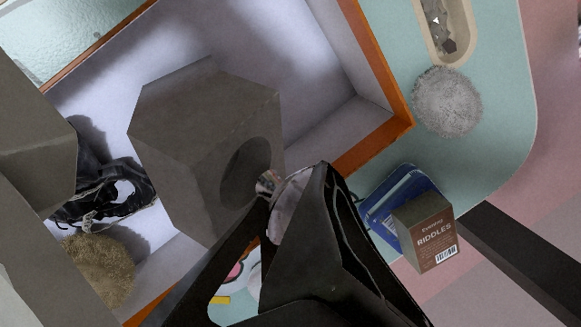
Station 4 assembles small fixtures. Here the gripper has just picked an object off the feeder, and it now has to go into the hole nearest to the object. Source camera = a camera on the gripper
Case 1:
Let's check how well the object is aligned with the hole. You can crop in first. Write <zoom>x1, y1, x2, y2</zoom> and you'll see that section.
<zoom>210, 70, 370, 230</zoom>
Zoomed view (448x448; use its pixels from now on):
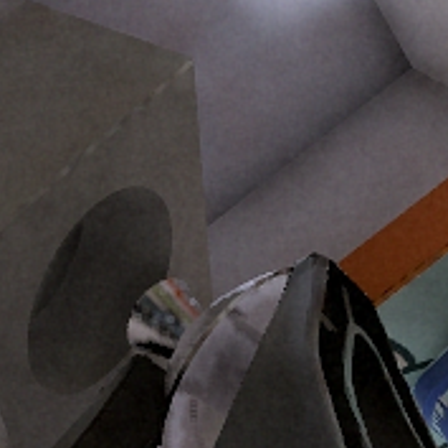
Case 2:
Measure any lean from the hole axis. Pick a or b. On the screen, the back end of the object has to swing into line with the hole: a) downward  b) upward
b
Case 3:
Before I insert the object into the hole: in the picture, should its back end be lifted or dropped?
Lifted
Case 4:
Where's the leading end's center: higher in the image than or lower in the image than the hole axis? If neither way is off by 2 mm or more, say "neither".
neither
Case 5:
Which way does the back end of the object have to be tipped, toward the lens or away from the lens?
Away from the lens
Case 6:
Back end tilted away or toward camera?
toward
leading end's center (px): x=155, y=312
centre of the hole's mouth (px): x=105, y=292
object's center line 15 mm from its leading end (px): x=223, y=360
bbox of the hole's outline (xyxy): [27, 186, 172, 395]
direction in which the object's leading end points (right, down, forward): [-0.71, -0.44, 0.55]
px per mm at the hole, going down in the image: 6.3
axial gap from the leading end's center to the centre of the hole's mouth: 9.3 mm
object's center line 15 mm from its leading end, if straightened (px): x=235, y=352
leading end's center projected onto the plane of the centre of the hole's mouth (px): x=109, y=289
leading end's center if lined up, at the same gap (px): x=152, y=315
